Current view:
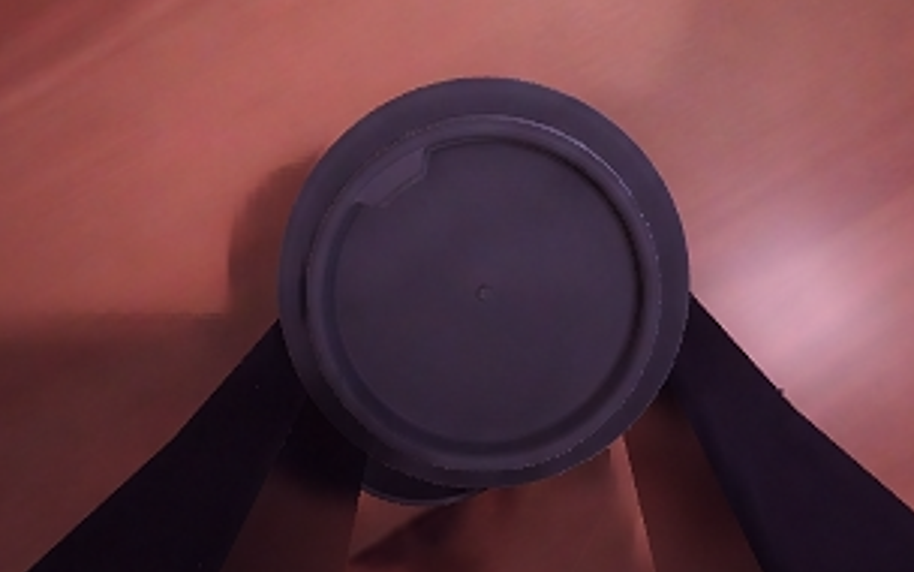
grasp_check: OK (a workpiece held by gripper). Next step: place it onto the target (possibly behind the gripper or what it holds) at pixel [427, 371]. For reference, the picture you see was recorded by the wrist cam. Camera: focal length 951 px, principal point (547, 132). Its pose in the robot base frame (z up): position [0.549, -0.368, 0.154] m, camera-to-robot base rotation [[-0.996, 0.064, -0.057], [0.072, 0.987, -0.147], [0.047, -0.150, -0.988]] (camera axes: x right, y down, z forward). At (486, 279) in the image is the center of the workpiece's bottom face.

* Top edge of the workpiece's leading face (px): (487, 76)
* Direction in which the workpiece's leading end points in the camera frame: [-0.05, -0.04, 1.00]
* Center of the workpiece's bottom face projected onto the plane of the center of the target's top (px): (490, 278)
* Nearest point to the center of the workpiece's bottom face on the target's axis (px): (401, 403)
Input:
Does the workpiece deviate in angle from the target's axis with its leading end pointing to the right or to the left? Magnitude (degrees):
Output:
0°
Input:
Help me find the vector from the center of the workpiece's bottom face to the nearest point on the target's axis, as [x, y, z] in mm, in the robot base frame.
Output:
[8.2, 10.3, 0.0]
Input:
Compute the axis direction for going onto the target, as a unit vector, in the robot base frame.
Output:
[0.00, 0.00, -1.00]
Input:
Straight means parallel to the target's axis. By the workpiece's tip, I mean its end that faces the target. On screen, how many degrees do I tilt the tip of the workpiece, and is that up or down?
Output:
11°, down
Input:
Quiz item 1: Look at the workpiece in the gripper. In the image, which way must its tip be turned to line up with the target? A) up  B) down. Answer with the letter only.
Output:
B
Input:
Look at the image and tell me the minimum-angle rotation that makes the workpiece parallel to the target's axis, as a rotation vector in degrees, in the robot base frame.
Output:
[11, -1, 0]
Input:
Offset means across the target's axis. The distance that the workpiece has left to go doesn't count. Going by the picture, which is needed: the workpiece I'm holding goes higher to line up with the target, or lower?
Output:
lower
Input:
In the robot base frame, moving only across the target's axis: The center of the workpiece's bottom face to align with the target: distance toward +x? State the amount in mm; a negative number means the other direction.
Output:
8.2
